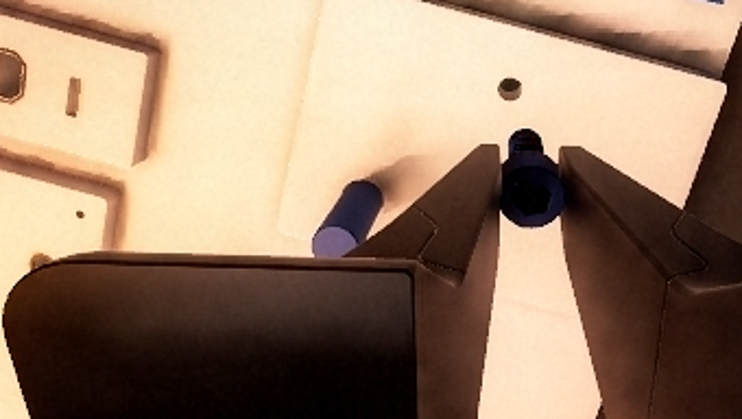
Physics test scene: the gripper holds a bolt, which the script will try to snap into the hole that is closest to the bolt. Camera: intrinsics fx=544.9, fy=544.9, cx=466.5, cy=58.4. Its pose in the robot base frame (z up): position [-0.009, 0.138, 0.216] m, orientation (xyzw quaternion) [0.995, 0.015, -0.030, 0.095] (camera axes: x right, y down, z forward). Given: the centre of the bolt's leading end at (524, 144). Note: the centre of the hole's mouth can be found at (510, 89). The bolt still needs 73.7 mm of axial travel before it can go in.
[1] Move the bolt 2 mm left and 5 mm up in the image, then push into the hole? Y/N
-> No. That move goes the wrong way. Shift the bolt 2 mm left and 5 mm down in the image. Then slide it straight in.
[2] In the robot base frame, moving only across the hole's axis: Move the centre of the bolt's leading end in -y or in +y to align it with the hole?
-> -y
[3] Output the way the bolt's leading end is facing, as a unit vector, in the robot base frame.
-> [0.00, 0.01, -1.00]
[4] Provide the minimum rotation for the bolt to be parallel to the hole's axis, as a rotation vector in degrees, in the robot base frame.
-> [0, 0, 0]
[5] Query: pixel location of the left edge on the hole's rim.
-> (497, 89)
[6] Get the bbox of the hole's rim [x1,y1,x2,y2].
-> [498, 77, 522, 100]
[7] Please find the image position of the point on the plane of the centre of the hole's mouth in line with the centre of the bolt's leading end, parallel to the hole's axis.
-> (516, 75)
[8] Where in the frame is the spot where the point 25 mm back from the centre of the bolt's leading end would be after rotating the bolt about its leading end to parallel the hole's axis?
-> (530, 189)
